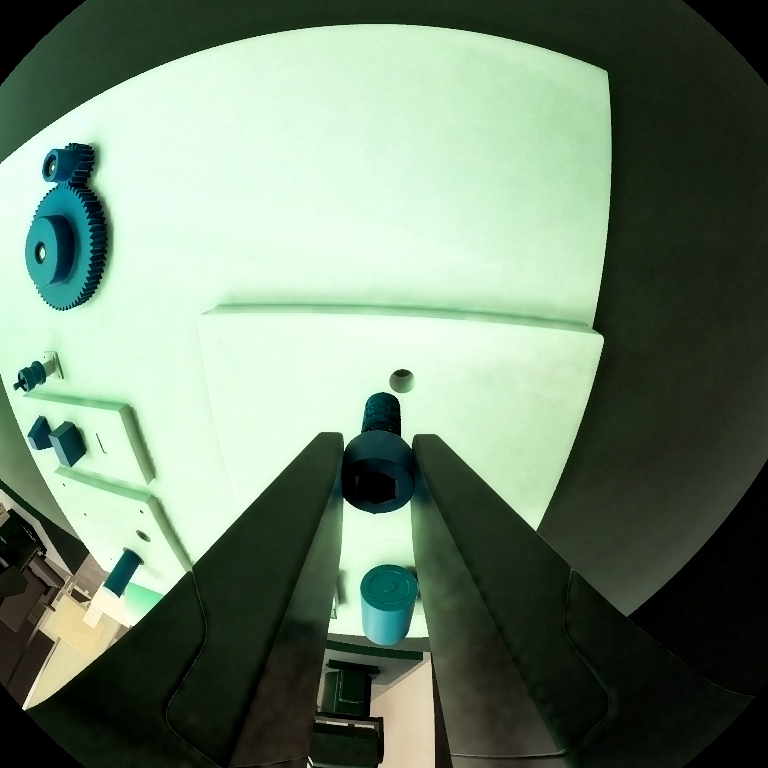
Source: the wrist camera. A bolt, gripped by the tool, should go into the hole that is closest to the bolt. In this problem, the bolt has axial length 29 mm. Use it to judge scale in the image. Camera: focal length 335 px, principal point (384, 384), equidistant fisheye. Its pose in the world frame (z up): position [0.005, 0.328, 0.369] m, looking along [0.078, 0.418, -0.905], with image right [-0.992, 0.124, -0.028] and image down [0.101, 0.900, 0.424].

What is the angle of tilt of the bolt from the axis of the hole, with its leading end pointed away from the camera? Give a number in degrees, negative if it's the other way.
0
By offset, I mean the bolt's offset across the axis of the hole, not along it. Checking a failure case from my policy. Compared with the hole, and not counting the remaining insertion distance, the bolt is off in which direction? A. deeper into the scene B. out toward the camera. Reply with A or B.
B
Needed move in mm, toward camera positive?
-10 mm
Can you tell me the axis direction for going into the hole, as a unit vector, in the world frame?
[0.00, 0.00, -1.00]
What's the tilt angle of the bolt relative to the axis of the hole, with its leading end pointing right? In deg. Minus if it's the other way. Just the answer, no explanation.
+1
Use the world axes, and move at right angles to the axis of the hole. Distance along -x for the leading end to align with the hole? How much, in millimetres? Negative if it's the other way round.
+4
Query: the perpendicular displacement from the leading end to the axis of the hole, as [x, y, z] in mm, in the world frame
[-4.4, 10.1, 0.0]
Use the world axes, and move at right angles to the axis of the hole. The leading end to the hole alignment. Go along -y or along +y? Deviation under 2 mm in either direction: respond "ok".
+y
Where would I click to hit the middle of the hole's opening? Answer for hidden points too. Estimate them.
(402, 381)
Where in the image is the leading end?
(382, 406)
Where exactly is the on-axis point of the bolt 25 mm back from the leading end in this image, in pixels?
(376, 476)
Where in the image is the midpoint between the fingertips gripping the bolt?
(370, 455)
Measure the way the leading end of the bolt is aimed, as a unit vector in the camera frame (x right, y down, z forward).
[0.04, -0.43, 0.90]
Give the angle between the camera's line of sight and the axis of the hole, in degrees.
25°
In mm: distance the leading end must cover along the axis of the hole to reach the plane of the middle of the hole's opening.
35 mm
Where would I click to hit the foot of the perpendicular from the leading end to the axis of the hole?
(405, 439)
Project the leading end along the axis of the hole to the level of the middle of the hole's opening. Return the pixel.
(386, 355)
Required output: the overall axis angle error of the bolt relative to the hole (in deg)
1°
